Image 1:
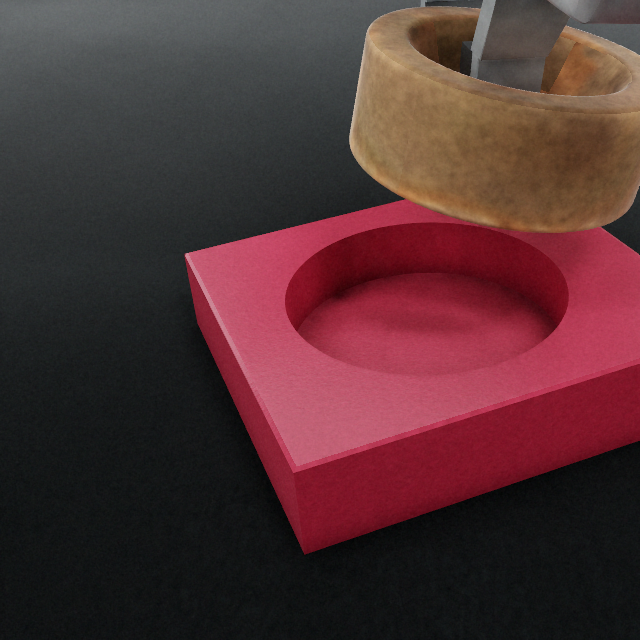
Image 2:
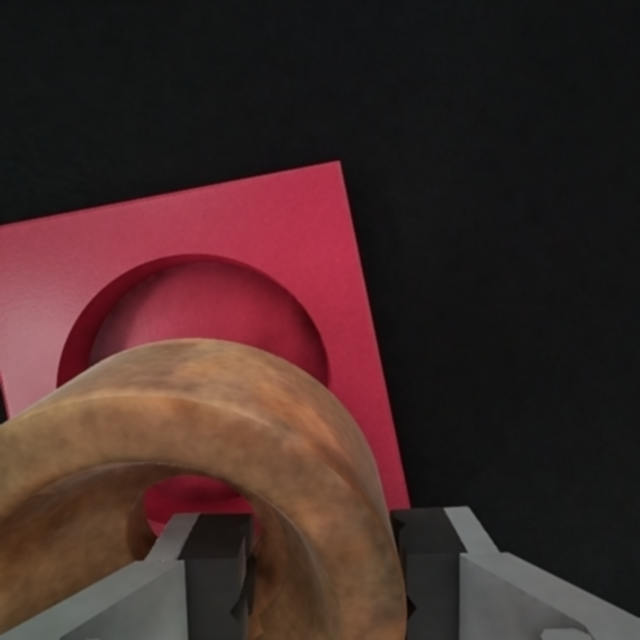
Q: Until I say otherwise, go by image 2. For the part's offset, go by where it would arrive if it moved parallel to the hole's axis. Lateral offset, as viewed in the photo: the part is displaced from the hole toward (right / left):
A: Right
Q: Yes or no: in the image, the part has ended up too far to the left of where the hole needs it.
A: No
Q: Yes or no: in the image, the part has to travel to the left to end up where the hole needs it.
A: Yes
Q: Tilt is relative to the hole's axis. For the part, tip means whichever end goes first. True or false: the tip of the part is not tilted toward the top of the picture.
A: False
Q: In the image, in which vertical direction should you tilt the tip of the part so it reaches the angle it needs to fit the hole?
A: Down
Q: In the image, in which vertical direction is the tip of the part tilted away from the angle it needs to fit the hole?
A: Up
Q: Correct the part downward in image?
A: No
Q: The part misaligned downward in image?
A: Yes
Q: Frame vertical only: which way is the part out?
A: Toward the bottom
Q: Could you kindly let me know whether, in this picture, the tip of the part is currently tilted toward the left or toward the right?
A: The tip is tilted toward the right.
